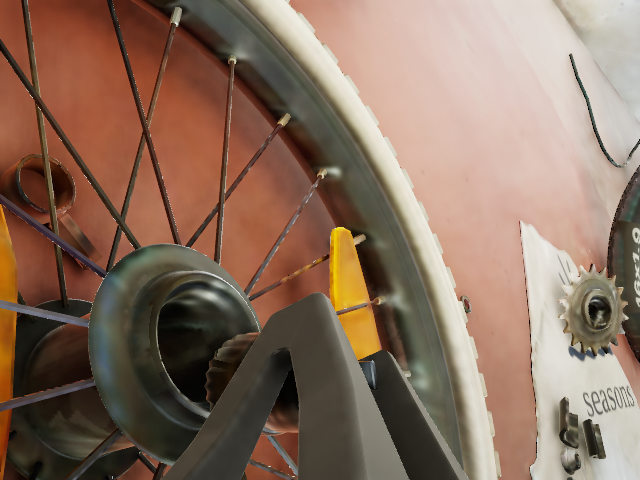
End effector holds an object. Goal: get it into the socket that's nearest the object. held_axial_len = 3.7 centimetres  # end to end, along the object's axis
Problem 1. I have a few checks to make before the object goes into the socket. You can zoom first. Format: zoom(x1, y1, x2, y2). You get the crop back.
zoom(70, 100, 450, 480)
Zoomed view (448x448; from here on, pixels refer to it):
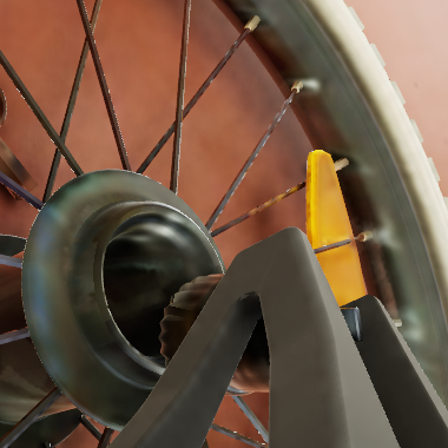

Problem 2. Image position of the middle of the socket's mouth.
(168, 284)

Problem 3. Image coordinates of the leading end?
(201, 334)

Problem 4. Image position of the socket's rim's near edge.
(108, 302)

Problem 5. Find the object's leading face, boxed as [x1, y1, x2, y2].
[155, 278, 243, 392]

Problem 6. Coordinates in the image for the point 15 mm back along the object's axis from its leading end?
(250, 333)

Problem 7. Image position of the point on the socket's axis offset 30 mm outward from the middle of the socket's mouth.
(272, 246)

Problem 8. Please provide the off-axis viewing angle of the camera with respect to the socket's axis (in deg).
45 degrees

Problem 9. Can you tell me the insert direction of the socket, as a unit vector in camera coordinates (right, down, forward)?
[-0.76, 0.33, 0.56]

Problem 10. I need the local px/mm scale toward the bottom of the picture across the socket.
4.7

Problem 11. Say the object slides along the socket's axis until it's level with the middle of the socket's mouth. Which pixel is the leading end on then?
(174, 342)

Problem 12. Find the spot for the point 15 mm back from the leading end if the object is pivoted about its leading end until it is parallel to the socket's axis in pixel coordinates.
(255, 318)

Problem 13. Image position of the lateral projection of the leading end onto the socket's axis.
(194, 275)

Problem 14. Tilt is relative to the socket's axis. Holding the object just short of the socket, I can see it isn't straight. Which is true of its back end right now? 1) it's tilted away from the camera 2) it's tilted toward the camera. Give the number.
2

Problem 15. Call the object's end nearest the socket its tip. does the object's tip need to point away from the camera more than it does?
no

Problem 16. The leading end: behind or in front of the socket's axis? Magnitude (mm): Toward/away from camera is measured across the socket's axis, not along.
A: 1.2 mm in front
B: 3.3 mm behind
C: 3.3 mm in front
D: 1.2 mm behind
C

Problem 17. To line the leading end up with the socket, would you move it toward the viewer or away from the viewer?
Away

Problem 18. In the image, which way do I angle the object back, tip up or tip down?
Tip down
